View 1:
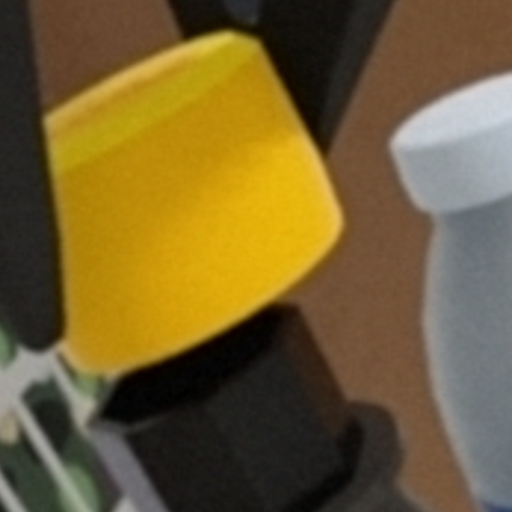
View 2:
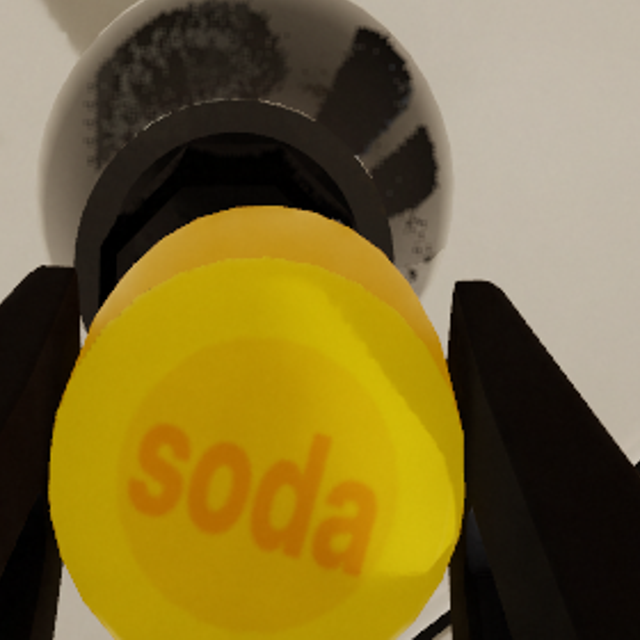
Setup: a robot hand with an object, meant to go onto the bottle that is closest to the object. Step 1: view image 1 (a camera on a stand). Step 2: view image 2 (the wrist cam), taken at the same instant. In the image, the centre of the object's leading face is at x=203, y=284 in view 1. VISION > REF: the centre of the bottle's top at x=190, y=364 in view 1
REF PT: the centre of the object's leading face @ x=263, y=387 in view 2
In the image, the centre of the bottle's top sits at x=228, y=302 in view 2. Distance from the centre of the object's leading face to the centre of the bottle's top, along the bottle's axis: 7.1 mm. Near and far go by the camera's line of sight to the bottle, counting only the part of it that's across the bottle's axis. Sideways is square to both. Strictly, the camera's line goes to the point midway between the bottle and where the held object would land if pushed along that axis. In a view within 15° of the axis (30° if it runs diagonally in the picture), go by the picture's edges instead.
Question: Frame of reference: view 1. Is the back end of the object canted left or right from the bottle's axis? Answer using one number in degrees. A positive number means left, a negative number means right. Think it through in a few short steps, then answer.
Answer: Leading end at x=203, y=284
10 mm back along its center line: x=152, y=190
If it were straight, that would be at x=153, y=189
The difference has a component of 0.7 px left
At about 11.49 px/mm, that's 0.7 / 11.49 = 0.1 mm
Its back end leans asin(0.1 / 10) = 1° that way, so its leading end points right
Answer: 1
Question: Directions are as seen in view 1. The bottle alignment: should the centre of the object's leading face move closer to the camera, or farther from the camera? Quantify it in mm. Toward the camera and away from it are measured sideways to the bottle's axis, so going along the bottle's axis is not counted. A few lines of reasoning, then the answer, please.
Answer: View 1: leading end at x=203, y=284, bottle at x=190, y=364
View 2: leading end at x=263, y=387, bottle at x=228, y=302
Let g be the gap along the axis, d the offset away from view 1's camera, and s the offset to the right in view 1
s ≈ 4.5 mm
In view 1 it looks 5.7 mm out along the axis: 0.95 g + 0.31 d - 0.01 s = 5.7
In view 2 it looks 5.8 mm out along the axis: 0.23 g - 0.94 d + 0.23 s = 5.8
Solving: g = 7.1 mm, d = -3.3 mm
Answer: 3.3 mm farther
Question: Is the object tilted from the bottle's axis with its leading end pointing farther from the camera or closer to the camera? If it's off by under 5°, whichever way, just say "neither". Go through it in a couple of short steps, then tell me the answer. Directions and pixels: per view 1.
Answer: Leading end at x=203, y=284
10 mm back along its center line: x=152, y=190
If it were straight, that would be at x=153, y=189
The difference has a component of 0.4 px closer to the camera
At about 2.17 px/mm, that's 0.4 / 2.17 = 0.2 mm
Its back end leans asin(0.2 / 10) = 1° that way, so its leading end points farther from the camera
Answer: neither
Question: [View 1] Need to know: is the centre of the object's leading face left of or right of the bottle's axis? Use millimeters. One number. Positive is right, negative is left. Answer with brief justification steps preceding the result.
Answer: Leading end at x=203, y=284, bottle at x=190, y=364
Gap along the axis ≈ 7.1 mm
Pushed straight on, it lands at x=237, y=349
Its miss has a component of 48.9 px right
Scale that way ≈ 10.79 px/mm
Offset = 48.9 / 10.79 = 4.5 mm
Answer: 4.5
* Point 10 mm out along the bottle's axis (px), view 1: x=140, y=274
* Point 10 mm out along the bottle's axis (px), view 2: x=224, y=334
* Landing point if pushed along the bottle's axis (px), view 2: x=264, y=360
